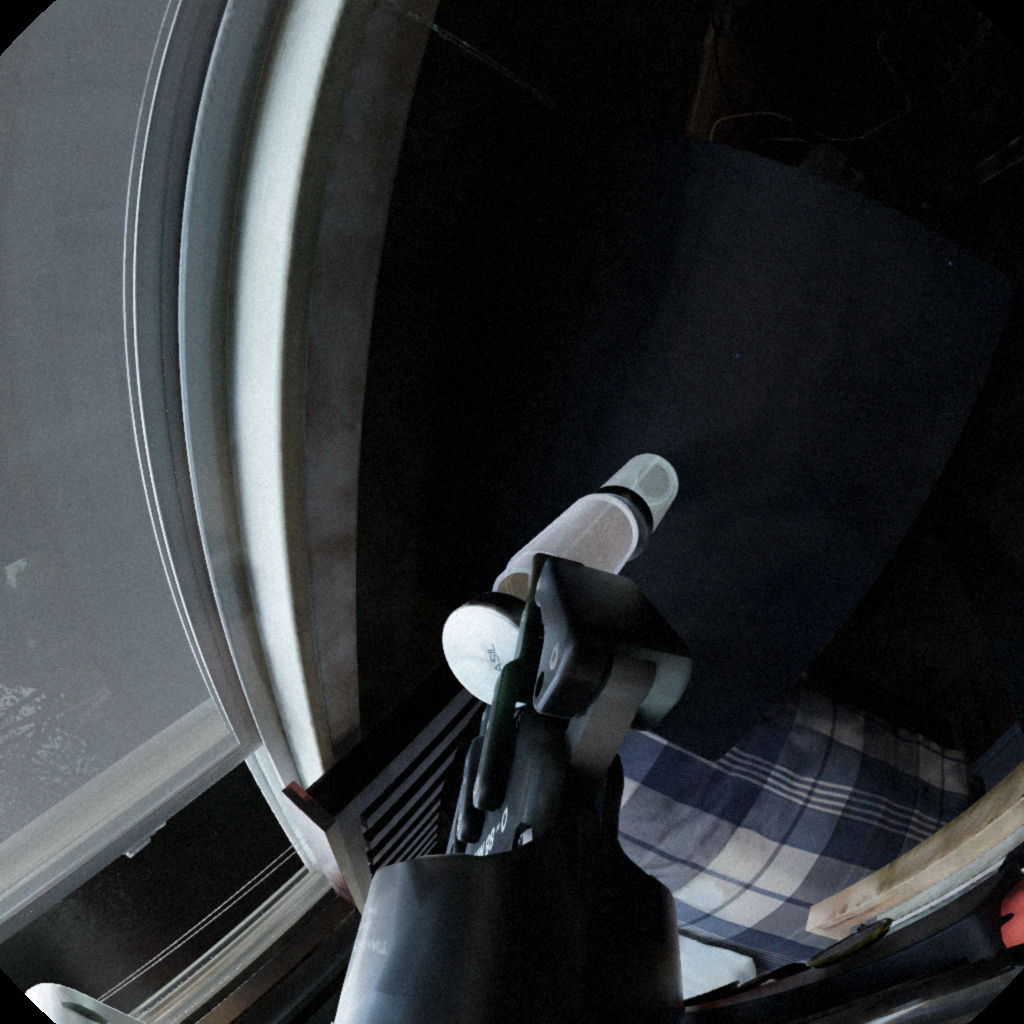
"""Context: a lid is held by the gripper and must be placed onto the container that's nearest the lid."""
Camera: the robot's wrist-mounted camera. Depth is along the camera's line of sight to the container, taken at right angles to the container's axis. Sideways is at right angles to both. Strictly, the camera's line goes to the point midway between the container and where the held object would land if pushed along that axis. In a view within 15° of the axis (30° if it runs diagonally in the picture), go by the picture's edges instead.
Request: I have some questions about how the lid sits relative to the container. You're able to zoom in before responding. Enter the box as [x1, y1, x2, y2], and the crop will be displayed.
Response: [470, 550, 660, 740]
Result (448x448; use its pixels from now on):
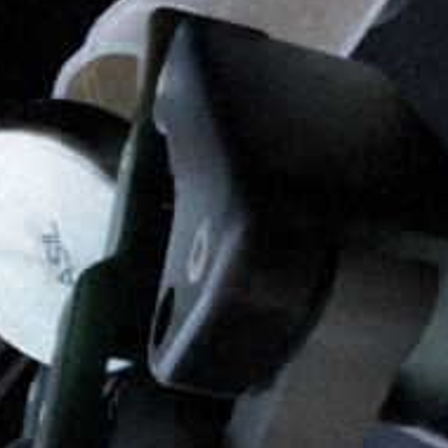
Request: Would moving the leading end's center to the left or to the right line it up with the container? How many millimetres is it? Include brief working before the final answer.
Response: Leading end at (91, 220), container at (142, 137)
Gap along the axis ≈ 24.0 mm
Pushed straight on, it lands at (160, 143)
Its miss has a component of 17.0 px to the right
Scale that way ≈ 5.61 px/mm
Offset = 17.0 / 5.61 = 3.0 mm
Answer: left, 3.0 mm
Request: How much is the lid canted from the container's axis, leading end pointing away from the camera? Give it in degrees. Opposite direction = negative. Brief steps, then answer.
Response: Leading end at (91, 220)
10 mm back along its center line: (57, 250)
If it were straight, that would be at (58, 256)
The difference has a component of 3.6 px nearer to the camera
At about 3.92 px/mm, that's 3.6 / 3.92 = 0.9 mm
Its tail end leans asin(0.9 / 10) = 5° that way, so its leading end points further from the camera
Answer: 5
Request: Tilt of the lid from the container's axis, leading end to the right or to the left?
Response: right
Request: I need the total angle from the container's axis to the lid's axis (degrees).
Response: 7 degrees
